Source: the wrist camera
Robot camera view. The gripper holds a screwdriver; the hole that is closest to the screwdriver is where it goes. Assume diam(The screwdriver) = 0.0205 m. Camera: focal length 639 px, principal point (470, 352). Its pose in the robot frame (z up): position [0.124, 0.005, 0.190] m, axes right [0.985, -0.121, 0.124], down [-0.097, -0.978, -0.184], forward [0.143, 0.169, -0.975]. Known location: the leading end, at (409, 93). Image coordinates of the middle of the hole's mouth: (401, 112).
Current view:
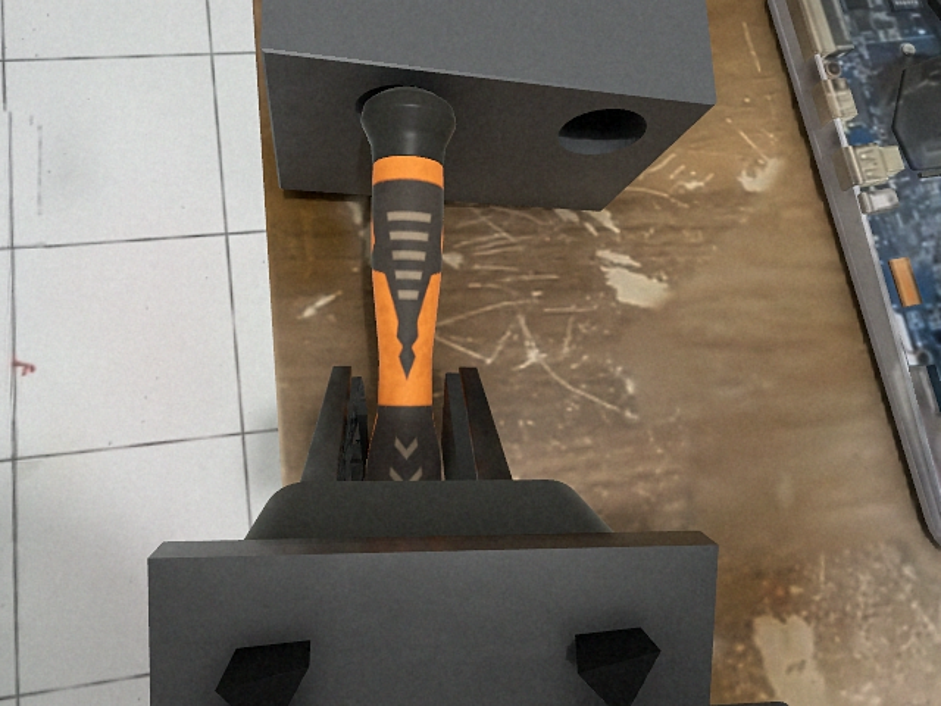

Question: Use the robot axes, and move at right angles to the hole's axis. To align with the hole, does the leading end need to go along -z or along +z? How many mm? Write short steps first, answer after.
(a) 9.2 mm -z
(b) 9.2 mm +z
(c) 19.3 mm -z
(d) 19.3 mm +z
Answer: Move right ≈ -1.7 mm, along [1.00, -0.09, 0.03]
Move to the far side ≈ 9.1 mm, along [0.03, 0.00, -1.00]
z: -1.7 × 0.03 + 9.1 × -1.0 = -9.2 mm
So: a
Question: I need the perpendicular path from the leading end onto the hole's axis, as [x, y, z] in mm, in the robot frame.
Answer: [-1.4, 0.1, -9.1]
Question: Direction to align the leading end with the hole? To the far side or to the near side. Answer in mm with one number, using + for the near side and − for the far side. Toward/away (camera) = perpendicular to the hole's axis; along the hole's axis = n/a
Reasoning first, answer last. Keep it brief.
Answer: Leading end at (409, 93), hole at (401, 112)
Gap along the axis ≈ 0.8 mm
Pushed straight in, it lands at (409, 89)
Its miss has a component of 23.1 px to the near side
Scale that way ≈ 2.54 px/mm
Offset = 23.1 / 2.54 = 9.1 mm
So: -9.1
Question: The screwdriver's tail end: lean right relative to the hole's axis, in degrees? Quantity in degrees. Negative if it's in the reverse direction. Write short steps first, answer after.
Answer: Leading end at (409, 93)
50 mm back along its center line: (406, 323)
If it were straight, that would be at (411, 317)
The difference has a component of 5.7 px left
At about 4.81 px/mm, that's 5.7 / 4.81 = 1.2 mm
Its tail end leans asin(1.2 / 50) = 1° that way, so its leading end points right
So: -1
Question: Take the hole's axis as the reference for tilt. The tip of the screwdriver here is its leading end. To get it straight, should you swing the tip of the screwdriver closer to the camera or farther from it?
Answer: farther
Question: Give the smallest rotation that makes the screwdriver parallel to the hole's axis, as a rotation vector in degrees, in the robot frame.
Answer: [-9, 1, 1]
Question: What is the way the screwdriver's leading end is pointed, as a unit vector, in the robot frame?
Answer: [0.11, 0.98, 0.15]
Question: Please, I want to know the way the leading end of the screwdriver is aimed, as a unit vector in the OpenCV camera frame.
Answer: [0.01, -1.00, 0.03]
